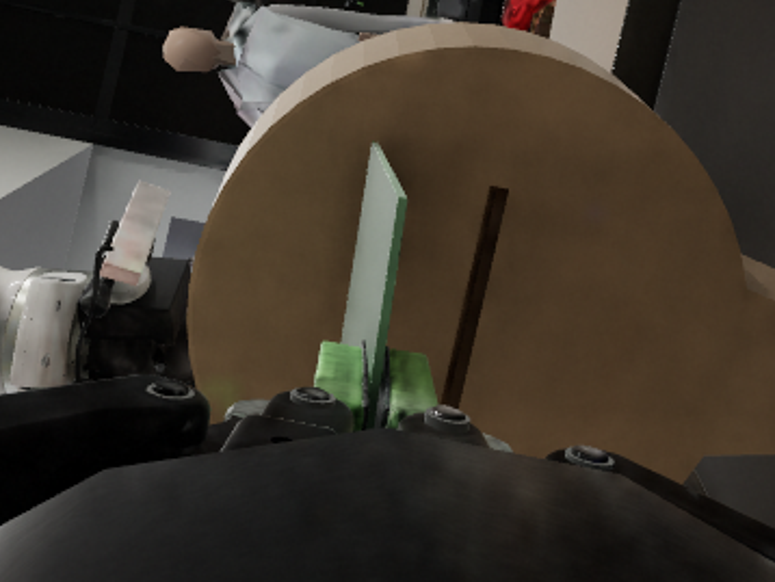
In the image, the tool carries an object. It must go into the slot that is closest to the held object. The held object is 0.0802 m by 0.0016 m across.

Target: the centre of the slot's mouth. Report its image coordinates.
[468, 323]
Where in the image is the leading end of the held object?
[352, 286]
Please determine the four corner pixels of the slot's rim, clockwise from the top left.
[490, 185], [509, 189], [447, 457], [428, 454]
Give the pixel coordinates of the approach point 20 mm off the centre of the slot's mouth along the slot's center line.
[476, 360]
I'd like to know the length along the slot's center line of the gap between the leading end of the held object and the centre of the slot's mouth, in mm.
12.2 mm
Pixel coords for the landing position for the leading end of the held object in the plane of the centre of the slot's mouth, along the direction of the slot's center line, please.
[353, 267]
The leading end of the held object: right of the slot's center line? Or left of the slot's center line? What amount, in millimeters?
left, 32.0 mm
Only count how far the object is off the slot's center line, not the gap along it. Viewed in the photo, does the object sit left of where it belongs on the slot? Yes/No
Yes
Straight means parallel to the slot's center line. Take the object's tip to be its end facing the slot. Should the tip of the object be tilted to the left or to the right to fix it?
The tip should be tilted to the right.
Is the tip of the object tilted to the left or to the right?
The tip is tilted to the left.
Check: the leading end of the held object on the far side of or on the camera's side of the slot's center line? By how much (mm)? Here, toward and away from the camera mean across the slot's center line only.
camera's side, 20.8 mm
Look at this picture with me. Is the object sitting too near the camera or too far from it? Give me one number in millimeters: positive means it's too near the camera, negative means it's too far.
+20.8 mm
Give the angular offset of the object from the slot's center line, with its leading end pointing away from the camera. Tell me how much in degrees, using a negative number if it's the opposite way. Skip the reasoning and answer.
13.6
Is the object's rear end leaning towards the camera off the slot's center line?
yes
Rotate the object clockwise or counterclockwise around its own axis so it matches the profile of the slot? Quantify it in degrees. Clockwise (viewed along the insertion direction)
clockwise, 2.6°
